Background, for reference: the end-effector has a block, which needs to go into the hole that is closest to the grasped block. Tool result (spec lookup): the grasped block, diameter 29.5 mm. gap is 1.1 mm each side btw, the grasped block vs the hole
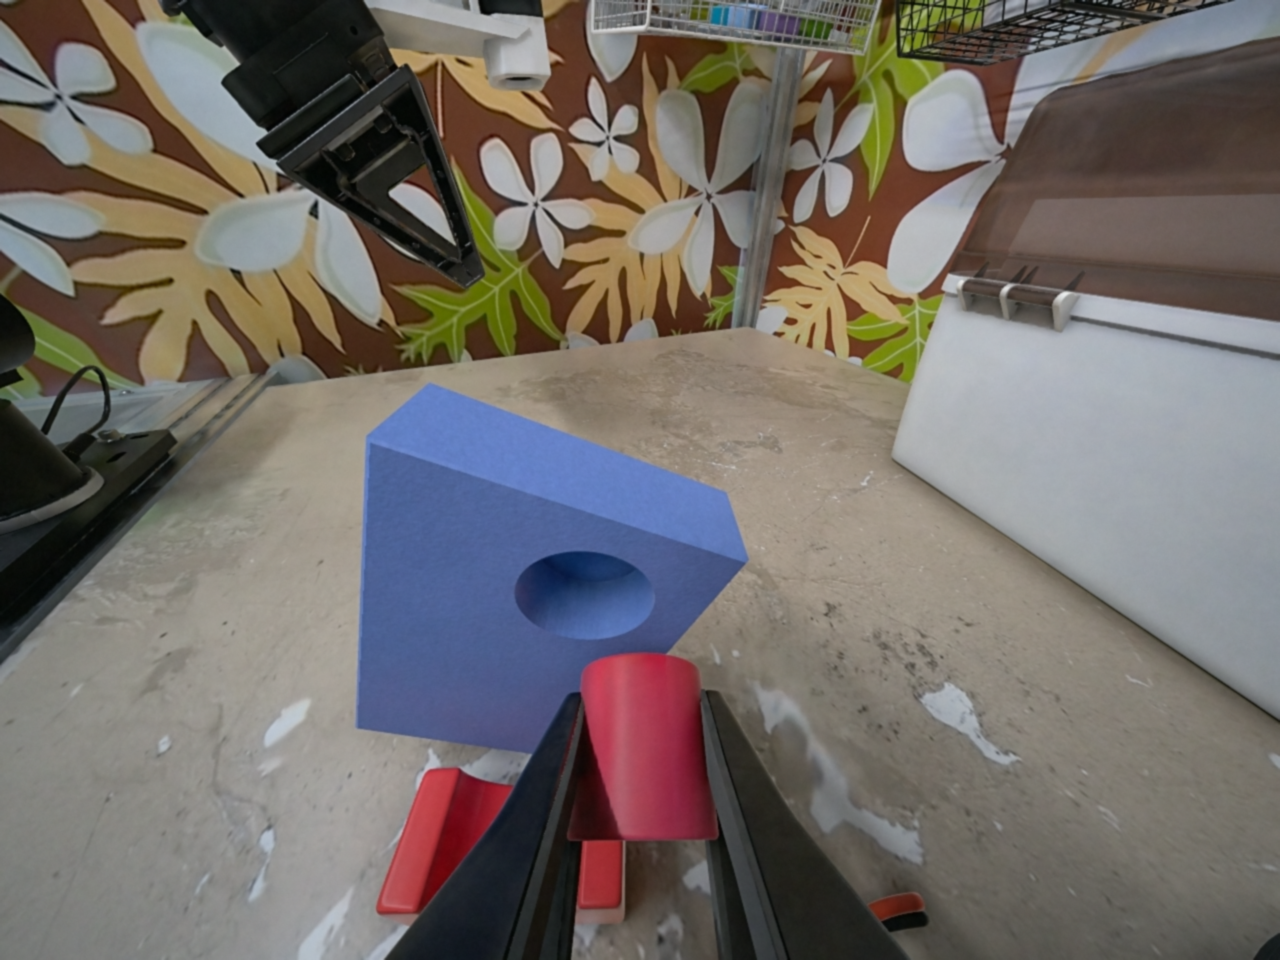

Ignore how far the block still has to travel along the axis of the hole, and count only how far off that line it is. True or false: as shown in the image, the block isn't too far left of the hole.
True
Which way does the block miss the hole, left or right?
right
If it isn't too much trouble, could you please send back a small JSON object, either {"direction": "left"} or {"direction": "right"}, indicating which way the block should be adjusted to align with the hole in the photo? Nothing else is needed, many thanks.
{"direction": "left"}
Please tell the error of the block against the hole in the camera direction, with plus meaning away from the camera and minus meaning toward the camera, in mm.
+20.9 mm
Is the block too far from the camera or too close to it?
Too far from the camera, by 20.9 mm.
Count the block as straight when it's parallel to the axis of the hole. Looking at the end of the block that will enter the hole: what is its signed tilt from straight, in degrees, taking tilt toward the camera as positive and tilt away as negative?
11°
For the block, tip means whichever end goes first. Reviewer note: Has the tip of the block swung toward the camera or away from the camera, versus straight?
The tip has swung 11° toward the camera.
